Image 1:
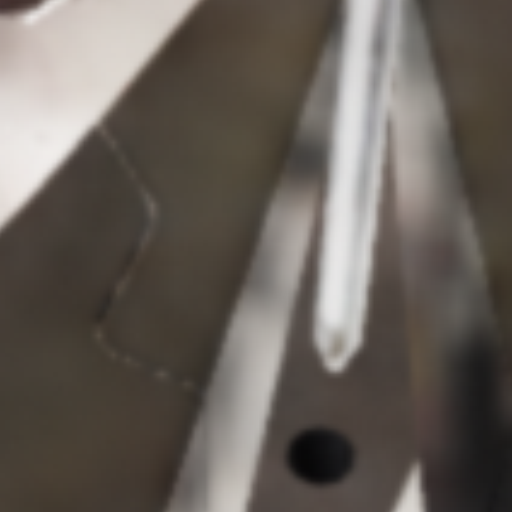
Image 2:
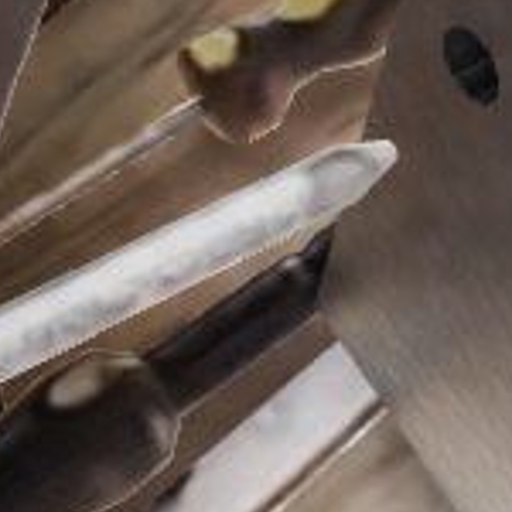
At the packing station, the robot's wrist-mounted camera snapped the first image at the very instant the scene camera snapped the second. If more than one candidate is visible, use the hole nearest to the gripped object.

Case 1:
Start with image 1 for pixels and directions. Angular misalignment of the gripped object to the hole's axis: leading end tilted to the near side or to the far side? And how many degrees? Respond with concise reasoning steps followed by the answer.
If it were straight, the gripped object would be seen about 41° from end-on
It's seen about 36° from end-on
Its rear end leans 41 - 36 = 5° to the near side, so its leading end points to the far side
So: far side, 5°

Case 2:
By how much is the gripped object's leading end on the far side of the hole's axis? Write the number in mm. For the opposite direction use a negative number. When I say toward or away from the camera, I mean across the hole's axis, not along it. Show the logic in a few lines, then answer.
Image 1: leading end at (334, 363), hole at (320, 455)
Image 2: leading end at (391, 151), hole at (470, 65)
Let g be the gap along the axis, d the offset away from image 1's camera, and s the offset to the right in image 1
s ≈ 0.2 mm
In image 1 it looks 8.0 mm out along the axis: 0.61 g + 0.79 d = 8.0
In image 2 it looks 8.0 mm out along the axis: 0.87 g + 0.37 d + 0.32 s = 8.0
Solving: g = 7.2 mm, d = 4.6 mm
So: +4.6
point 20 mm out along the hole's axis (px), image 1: (339, 302)
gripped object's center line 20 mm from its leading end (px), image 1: (353, 218)
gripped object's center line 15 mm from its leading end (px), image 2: (217, 233)
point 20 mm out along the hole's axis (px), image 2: (239, 190)
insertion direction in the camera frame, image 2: [0.83, -0.47, 0.29]
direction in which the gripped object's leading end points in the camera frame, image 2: [0.84, -0.41, 0.35]
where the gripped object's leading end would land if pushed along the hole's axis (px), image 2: (467, 109)
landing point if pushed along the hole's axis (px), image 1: (327, 415)

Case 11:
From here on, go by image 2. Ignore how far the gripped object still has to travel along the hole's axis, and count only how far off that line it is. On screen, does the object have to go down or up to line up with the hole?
Up

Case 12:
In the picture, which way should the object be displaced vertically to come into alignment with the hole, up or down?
Up
